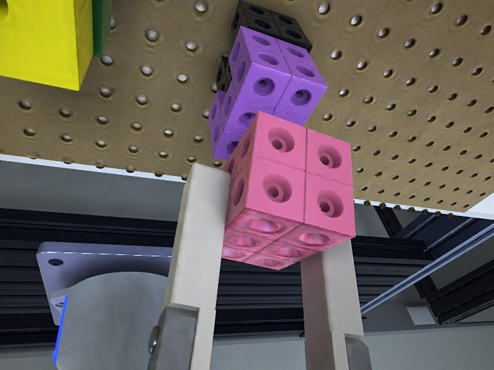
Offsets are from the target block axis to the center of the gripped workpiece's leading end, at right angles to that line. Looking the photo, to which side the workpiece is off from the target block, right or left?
Left
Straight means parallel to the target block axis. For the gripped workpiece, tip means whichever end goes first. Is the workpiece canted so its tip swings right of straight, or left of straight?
Right
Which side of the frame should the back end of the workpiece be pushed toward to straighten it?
Right
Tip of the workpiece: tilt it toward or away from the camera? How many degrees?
Away, 8°
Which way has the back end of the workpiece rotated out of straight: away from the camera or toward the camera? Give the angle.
Away from the camera, 8°
